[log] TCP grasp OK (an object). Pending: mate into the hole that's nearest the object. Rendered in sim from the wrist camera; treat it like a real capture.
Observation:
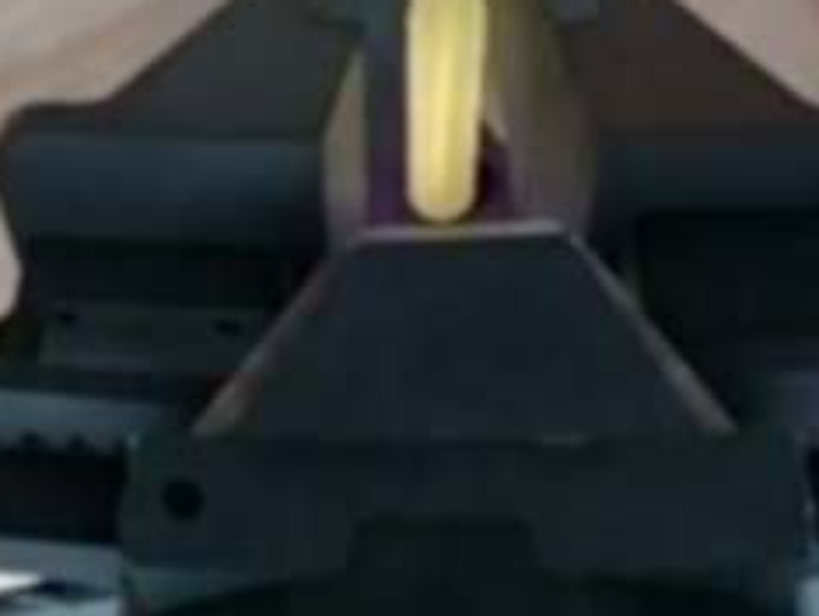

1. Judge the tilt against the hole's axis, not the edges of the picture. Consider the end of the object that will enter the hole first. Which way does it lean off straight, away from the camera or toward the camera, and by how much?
Away from the camera, 12°
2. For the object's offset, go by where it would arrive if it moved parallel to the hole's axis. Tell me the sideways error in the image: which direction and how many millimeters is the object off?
Left, 2.4 mm
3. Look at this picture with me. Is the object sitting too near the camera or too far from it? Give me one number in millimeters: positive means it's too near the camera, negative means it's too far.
+6.1 mm
